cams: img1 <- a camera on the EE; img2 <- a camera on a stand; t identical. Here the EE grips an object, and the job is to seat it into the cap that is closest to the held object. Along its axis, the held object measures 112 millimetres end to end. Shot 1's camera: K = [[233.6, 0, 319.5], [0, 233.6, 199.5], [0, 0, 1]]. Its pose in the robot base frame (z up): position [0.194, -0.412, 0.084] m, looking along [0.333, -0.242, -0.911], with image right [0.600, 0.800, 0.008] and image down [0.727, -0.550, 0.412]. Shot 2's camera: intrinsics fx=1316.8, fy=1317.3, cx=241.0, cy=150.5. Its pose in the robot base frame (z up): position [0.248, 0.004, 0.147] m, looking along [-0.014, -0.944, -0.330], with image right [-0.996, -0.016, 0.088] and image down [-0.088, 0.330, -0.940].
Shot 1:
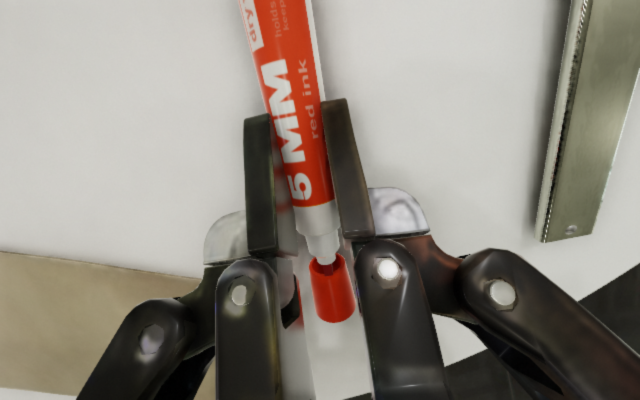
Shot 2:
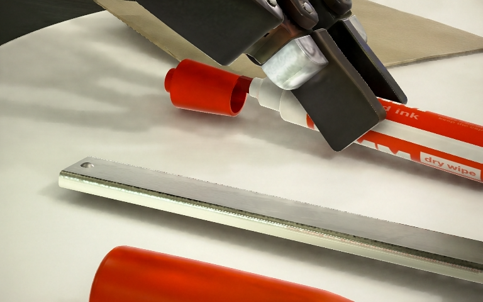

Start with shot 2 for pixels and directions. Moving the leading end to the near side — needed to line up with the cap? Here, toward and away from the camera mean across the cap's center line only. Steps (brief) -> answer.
Shot 2: leading end at (239, 80), cap at (238, 96)
Shot 1: leading end at (329, 273), cap at (326, 263)
Let g be the gap along the axis, d the offset away from shot 2's camera, and s the offset downward in shot 2
s ≈ -5.8 mm
In shot 2 it looks -0.8 mm out along the axis: 0.91 g + 0.42 d = -0.8
In shot 1 it looks 0.1 mm across the axis (right is positive): -0.91 d + 0.41 s = 0.1
Solving: g = 0.4 mm, d = -2.7 mm
Final answer: no
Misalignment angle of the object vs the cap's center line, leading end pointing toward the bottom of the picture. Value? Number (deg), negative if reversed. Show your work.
Leading end at (239, 80)
50 mm back along its center line: (368, 117)
If it were straight, that would be at (369, 110)
The difference has a component of 7.7 px toward the bottom of the picture
At about 2.95 px/mm, that's 7.7 / 2.95 = 2.6 mm
Its back end leans asin(2.6 / 50) = 3° that way, so its leading end points toward the top of the picture
Final answer: -3
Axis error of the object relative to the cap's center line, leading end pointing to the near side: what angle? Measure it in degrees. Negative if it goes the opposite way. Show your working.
If it were straight, the object would be seen about 65° from end-on
It's seen about 66° from end-on
Its back end leans 66 - 65 = 1° to the far side, so its leading end points to the near side
Final answer: 1
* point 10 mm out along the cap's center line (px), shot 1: (322, 242)
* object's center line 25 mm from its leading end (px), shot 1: (317, 213)
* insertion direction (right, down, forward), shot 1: [0.18, 0.90, 0.41]
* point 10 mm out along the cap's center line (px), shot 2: (263, 102)
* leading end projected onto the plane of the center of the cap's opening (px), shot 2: (238, 79)
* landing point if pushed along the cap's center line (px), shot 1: (329, 273)
